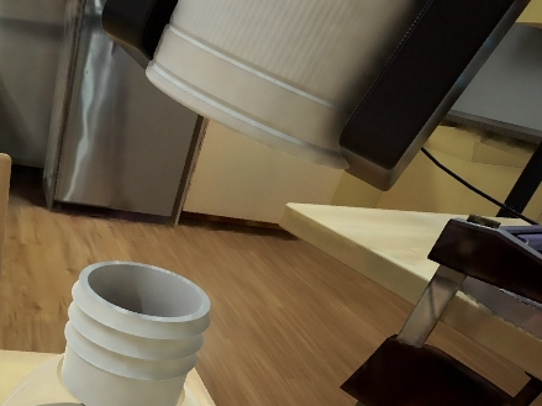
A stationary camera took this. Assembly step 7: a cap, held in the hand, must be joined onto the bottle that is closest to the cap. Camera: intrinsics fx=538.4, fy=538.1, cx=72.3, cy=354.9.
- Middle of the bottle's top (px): [144, 288]
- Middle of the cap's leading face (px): [246, 118]
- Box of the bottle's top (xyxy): [79, 260, 210, 322]
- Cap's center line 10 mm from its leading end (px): [285, 44]
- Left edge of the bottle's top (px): [80, 271]
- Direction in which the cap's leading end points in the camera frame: [-0.33, 0.74, 0.58]
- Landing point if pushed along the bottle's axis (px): [186, 311]
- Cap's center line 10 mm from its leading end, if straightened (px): [271, 39]
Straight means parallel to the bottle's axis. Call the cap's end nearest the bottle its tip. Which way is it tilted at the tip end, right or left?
left
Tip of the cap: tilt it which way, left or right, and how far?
11° to the right
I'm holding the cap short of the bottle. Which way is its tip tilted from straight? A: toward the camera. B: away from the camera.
B
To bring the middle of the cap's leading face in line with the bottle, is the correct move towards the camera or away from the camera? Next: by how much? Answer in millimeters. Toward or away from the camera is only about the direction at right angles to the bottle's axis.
Away, 5.0 mm
